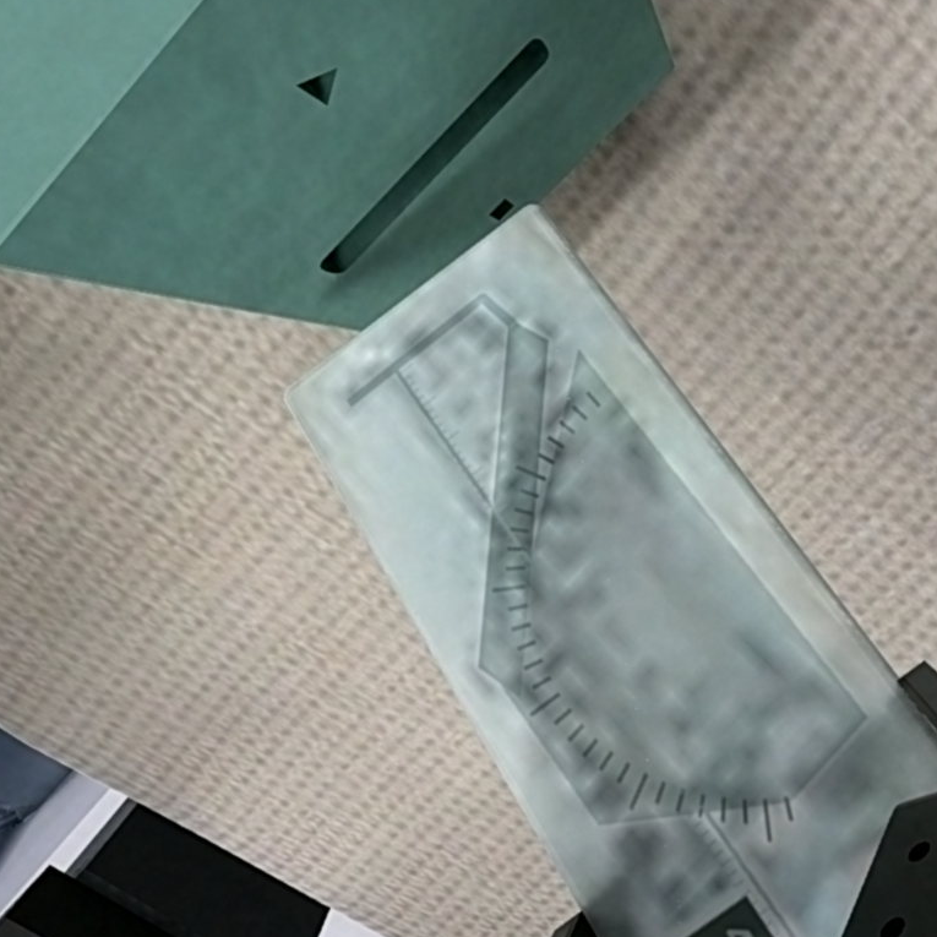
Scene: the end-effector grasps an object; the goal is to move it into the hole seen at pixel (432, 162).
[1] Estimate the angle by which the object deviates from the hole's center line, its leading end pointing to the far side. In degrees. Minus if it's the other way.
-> 4
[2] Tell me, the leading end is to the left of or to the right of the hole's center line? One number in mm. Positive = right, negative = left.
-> -26.1
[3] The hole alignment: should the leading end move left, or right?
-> Right
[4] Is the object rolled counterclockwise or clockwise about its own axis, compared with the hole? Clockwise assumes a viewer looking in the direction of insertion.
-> Clockwise
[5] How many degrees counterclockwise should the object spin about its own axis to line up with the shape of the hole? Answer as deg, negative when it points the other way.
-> 8
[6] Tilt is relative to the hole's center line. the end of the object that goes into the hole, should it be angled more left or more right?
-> left
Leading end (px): (410, 299)
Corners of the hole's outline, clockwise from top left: (537, 33), (552, 55), (341, 275), (315, 268)
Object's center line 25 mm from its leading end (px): (461, 378)
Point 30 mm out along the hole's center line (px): (502, 245)
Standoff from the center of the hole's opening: 27.0 mm
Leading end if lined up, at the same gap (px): (495, 236)
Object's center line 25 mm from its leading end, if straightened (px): (470, 375)
